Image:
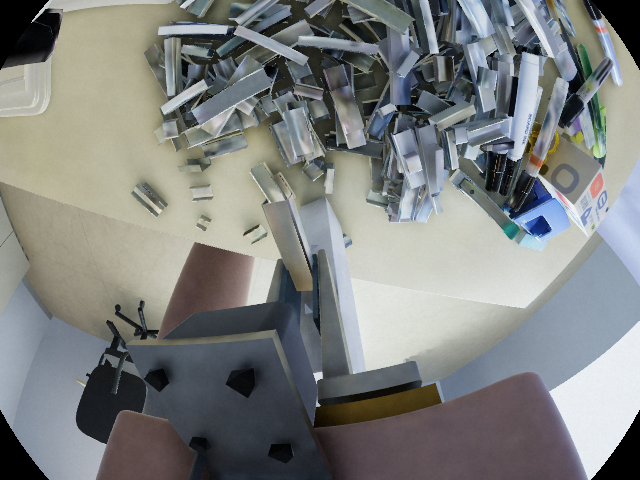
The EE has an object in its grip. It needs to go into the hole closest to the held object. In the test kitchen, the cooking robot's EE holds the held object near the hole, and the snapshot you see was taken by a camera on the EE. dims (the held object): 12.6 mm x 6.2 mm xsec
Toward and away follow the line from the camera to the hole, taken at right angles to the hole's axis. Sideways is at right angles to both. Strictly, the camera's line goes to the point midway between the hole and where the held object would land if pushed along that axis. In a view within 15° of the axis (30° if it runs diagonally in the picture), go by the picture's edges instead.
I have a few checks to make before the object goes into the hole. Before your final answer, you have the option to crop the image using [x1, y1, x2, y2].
[230, 200, 380, 350]
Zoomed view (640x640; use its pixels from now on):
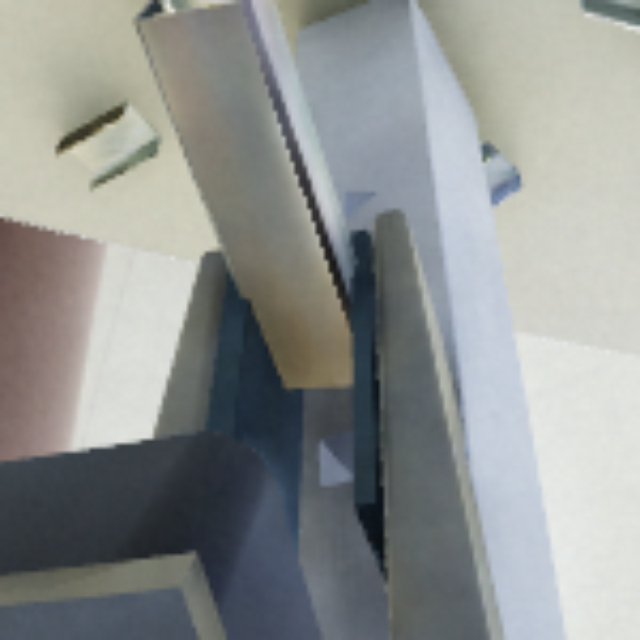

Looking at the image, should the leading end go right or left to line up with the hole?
left

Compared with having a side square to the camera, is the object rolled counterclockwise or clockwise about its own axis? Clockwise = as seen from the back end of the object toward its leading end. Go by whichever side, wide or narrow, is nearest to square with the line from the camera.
clockwise

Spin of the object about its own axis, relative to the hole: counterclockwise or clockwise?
clockwise

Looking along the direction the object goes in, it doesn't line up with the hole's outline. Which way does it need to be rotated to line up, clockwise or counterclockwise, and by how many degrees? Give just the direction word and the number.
counterclockwise 10

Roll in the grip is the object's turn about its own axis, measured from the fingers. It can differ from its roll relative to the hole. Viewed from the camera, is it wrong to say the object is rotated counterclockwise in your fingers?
Yes

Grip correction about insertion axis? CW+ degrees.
-12°

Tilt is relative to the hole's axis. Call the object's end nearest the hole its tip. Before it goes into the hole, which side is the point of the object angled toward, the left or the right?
It's angled toward the left.

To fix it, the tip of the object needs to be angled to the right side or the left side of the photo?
It needs to be angled to the right side.

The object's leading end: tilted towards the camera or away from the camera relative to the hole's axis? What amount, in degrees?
towards, 4°

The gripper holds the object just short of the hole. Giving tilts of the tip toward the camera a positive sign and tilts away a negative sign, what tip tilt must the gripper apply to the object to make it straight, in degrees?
-4°

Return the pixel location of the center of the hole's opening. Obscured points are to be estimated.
(368, 449)

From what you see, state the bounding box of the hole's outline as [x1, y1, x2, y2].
[319, 409, 421, 488]

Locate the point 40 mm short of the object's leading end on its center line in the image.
(225, 75)

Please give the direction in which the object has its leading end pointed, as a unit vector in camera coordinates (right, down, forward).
[0.24, 0.83, 0.50]

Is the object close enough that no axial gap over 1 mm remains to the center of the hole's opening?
no

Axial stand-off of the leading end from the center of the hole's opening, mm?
16.5 mm

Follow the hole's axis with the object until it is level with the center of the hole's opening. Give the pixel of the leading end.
(386, 438)

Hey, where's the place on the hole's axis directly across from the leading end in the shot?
(311, 380)
